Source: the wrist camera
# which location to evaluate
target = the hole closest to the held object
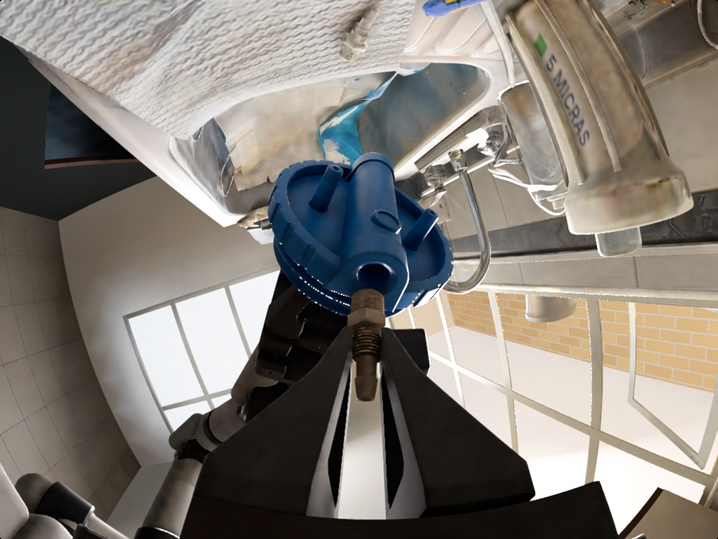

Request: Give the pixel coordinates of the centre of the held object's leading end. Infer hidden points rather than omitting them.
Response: (367, 298)
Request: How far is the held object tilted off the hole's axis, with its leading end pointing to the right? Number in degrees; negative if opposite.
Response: 0
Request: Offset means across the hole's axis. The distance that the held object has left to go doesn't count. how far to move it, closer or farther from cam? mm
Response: closer, 9.1 mm
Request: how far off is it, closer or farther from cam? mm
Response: farther, 9.1 mm
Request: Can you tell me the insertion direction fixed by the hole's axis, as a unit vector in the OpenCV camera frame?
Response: [0.03, -0.66, 0.75]
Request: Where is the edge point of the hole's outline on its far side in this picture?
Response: (373, 294)
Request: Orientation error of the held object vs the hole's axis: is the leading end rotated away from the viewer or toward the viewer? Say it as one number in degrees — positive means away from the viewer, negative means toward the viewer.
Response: -3
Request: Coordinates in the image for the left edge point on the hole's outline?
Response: (352, 279)
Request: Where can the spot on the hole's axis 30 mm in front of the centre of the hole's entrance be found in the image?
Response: (373, 341)
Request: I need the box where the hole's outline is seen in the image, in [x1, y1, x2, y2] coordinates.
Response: [352, 263, 395, 294]
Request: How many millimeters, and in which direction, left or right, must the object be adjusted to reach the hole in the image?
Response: 2.5 mm, right
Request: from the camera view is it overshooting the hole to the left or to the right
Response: to the left
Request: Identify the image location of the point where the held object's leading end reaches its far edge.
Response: (367, 308)
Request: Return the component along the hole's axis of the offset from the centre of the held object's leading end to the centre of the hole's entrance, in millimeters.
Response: 1.7 mm
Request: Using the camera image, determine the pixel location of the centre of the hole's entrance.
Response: (373, 279)
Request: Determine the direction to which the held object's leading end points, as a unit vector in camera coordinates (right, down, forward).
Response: [0.03, -0.70, 0.71]
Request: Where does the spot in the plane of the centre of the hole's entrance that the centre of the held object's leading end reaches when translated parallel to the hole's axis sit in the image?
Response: (367, 295)
